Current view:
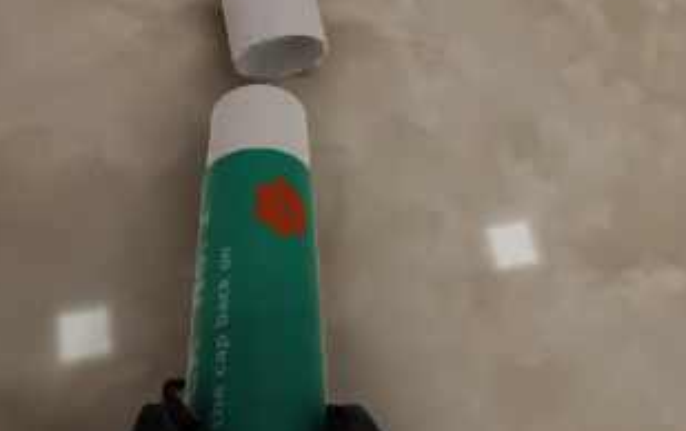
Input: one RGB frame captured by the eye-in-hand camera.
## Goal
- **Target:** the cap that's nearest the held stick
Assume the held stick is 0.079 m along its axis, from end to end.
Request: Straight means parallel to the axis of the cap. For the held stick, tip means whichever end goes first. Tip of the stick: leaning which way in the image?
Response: Right
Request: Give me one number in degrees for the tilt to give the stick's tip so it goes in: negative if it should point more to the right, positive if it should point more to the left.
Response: +7.7°
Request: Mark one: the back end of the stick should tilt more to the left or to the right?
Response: right
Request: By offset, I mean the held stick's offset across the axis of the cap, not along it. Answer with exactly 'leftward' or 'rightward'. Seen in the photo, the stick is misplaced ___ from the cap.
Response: leftward
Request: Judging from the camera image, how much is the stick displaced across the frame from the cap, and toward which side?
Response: 7 mm toward the left
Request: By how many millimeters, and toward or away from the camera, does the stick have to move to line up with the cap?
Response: 3 mm away from the camera.
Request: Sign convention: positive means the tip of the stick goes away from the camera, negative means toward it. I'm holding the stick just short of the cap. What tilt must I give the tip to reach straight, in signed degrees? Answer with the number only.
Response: -25.1
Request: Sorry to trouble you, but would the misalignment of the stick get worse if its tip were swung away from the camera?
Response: Yes
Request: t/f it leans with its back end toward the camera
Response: true
